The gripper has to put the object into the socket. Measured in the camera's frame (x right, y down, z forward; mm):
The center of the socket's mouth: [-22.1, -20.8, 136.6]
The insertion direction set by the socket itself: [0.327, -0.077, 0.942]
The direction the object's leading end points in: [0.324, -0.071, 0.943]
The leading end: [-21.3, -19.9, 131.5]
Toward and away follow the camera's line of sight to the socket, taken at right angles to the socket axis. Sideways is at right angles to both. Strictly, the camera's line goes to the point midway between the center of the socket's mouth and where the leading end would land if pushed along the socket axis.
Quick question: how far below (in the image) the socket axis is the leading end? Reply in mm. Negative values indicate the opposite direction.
0.2
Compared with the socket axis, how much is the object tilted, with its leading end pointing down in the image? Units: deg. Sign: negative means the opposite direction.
0
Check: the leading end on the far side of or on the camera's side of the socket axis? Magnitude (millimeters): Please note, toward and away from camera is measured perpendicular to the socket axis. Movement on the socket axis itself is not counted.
2.5 mm to the camera's side
